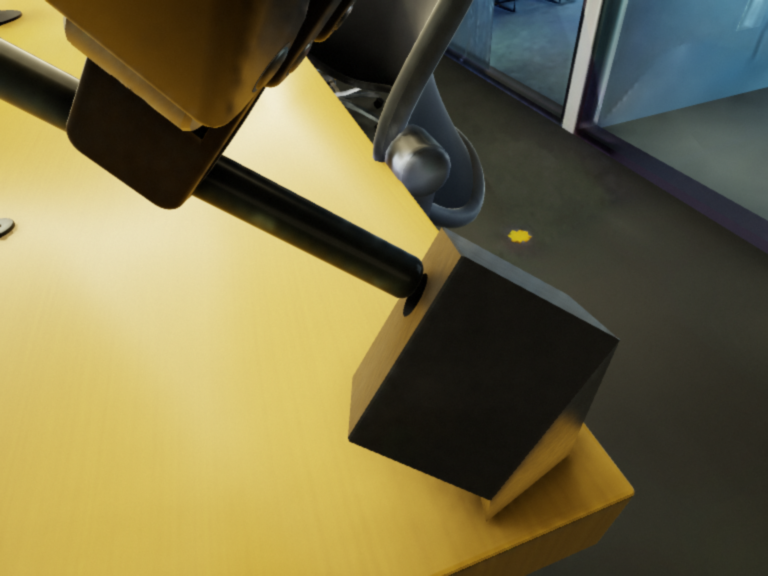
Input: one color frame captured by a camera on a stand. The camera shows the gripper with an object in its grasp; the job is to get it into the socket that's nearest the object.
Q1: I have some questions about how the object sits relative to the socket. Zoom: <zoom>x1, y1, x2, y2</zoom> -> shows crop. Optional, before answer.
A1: <zoom>280, 160, 520, 400</zoom>
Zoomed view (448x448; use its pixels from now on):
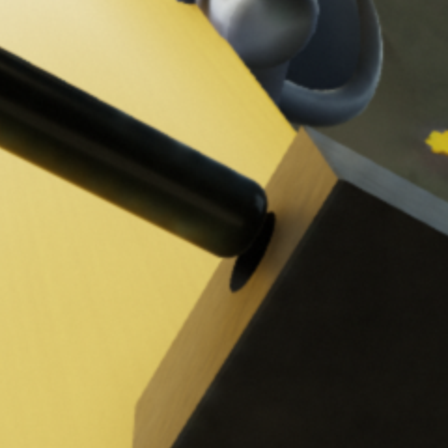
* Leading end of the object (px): x=255, y=229
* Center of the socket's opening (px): x=252, y=251
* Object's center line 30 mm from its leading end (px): x=23, y=109
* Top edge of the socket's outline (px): x=272, y=211
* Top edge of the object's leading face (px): x=273, y=194
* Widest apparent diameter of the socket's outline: 90 px
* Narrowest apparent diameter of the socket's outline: 23 px
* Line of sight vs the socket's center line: 75.1°
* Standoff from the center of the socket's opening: 1.4 mm
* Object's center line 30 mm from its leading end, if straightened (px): x=23, y=109
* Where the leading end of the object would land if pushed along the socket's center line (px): x=265, y=234
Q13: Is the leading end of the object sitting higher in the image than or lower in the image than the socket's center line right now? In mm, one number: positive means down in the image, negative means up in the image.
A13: -2.6
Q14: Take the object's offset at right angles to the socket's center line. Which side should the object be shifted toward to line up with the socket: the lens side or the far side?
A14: the far side
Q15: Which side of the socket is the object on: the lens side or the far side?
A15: the lens side
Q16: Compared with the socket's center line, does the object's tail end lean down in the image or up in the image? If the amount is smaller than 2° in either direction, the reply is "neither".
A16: neither
